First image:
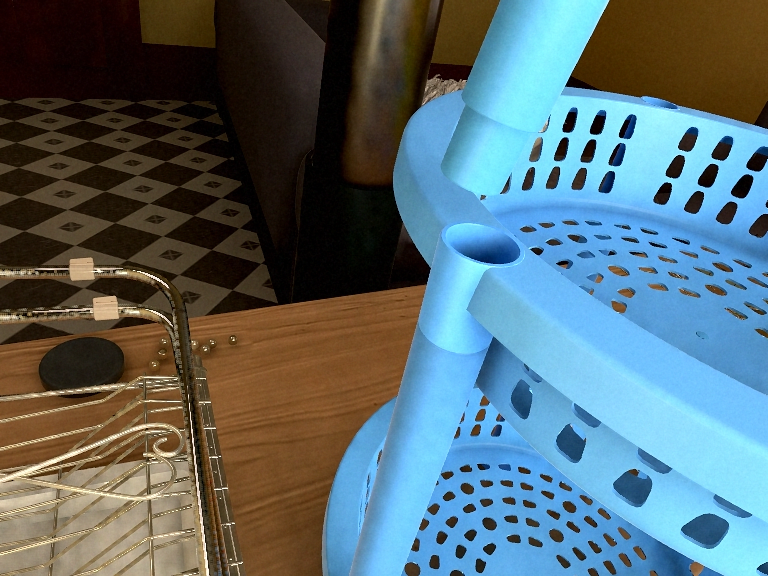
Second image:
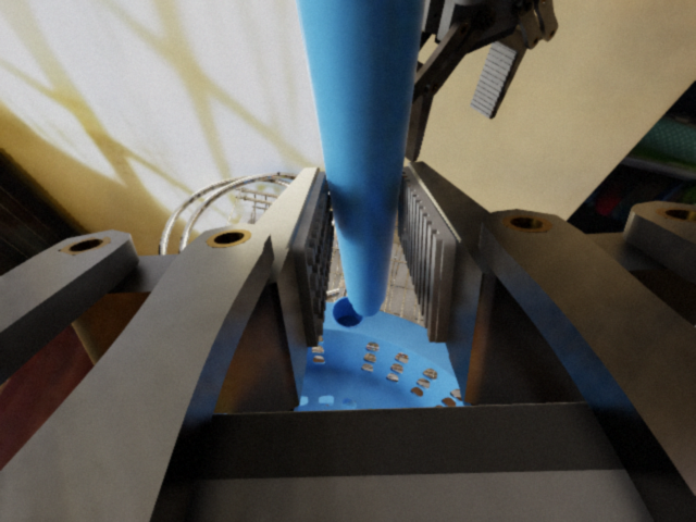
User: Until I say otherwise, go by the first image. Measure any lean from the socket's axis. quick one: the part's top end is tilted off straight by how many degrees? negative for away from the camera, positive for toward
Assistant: -3°
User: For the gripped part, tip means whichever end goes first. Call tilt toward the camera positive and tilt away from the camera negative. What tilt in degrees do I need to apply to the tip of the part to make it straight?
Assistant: -3°
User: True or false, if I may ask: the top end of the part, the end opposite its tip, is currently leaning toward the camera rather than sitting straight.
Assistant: False
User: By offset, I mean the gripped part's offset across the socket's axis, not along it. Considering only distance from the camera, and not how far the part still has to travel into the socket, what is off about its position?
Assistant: It is too far from the camera
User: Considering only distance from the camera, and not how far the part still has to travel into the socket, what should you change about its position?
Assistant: Move it closer to the camera
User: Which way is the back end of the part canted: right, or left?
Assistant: It's canted right.
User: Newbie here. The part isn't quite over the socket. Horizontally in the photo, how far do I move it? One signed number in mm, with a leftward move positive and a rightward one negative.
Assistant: -7.9 mm
